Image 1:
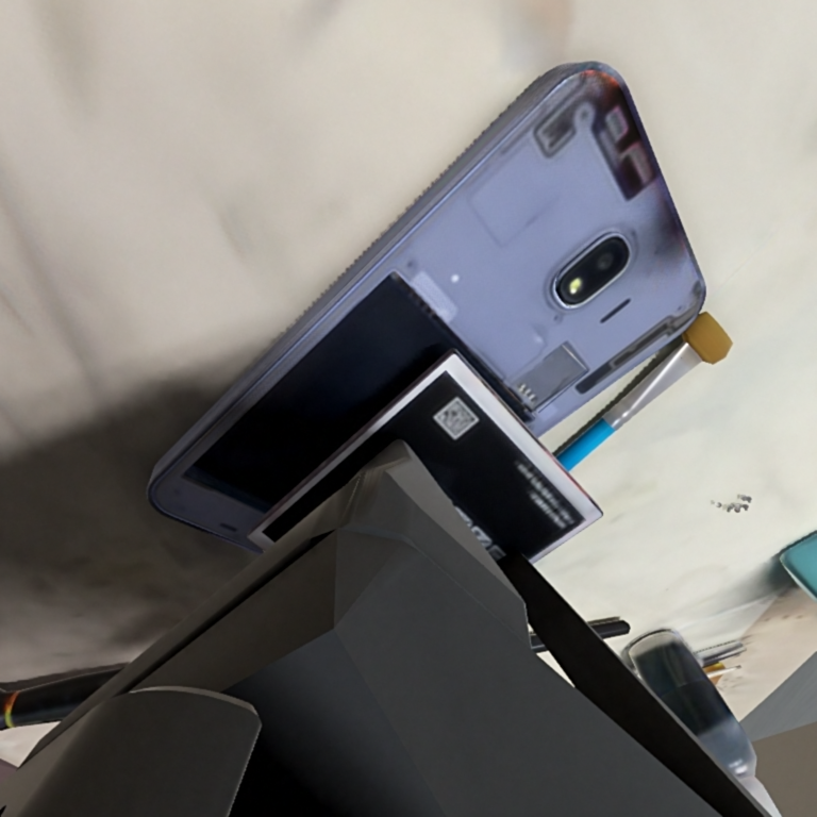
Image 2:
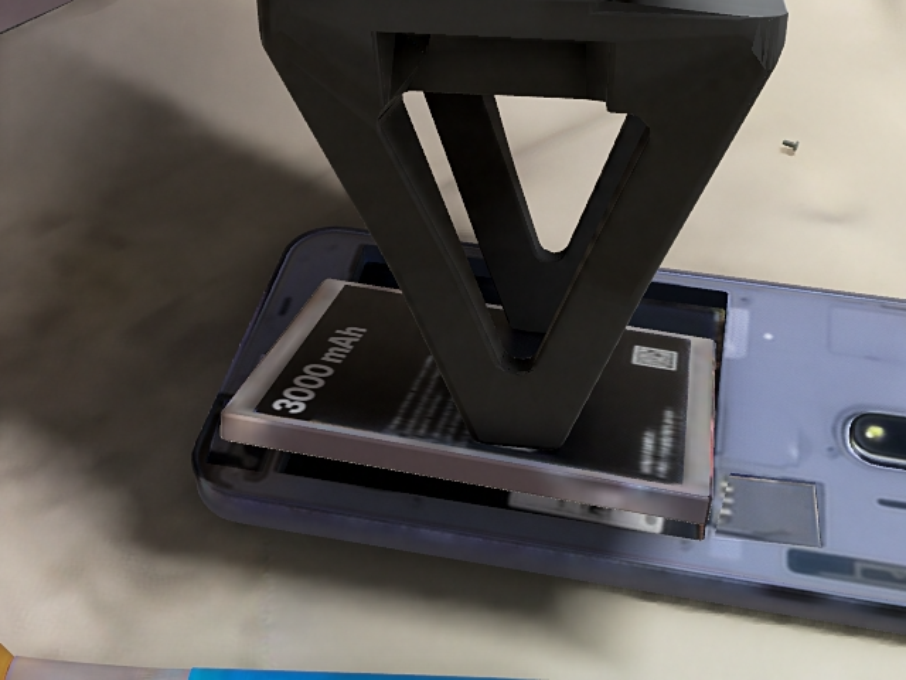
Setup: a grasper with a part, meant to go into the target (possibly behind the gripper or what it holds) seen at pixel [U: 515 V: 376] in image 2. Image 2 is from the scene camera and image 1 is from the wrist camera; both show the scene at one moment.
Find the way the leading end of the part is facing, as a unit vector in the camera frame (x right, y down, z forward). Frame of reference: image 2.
[-0.09, 0.91, 0.41]
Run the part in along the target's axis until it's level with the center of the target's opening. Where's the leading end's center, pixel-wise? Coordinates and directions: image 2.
(488, 451)
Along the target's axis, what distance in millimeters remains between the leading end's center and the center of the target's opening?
15.1 mm
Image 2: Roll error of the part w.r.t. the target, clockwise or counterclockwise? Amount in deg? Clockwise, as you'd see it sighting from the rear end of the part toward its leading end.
counterclockwise, 0.5 degrees
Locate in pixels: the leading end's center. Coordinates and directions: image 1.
(421, 516)
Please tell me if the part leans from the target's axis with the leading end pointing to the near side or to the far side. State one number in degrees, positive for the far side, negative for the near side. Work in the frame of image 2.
-20.7
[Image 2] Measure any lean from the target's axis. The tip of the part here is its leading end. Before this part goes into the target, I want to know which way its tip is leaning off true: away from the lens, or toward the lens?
Toward the lens
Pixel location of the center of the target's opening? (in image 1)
(369, 445)
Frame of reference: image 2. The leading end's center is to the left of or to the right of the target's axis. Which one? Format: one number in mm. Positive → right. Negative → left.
-5.1
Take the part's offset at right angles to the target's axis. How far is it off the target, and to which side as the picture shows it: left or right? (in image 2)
5.1 mm to the left
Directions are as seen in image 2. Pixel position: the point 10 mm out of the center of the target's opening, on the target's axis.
(516, 340)
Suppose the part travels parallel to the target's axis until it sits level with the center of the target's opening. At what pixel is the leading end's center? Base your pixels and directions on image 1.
(410, 478)
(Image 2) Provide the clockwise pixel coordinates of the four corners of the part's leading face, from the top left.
(323, 299), (711, 362), (707, 527), (218, 440)
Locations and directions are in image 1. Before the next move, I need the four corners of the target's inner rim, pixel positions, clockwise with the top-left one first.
(180, 474), (394, 267), (538, 419), (354, 555)
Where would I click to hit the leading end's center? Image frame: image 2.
(488, 397)
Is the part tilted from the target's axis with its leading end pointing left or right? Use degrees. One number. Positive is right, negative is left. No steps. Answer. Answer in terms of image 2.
-5.1
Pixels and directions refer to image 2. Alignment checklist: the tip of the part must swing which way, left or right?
right
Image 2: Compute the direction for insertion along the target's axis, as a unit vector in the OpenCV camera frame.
[0.01, 0.71, 0.71]
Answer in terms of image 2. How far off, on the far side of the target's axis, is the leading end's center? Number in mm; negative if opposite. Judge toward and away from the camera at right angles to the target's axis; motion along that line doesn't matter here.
-19.7
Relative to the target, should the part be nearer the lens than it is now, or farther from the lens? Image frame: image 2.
Farther
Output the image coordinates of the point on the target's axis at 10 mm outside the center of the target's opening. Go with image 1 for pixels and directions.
(374, 469)
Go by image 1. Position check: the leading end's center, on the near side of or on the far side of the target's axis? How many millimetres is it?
far side, 18.0 mm
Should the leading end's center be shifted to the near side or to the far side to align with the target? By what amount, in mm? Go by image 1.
near side, 18.0 mm
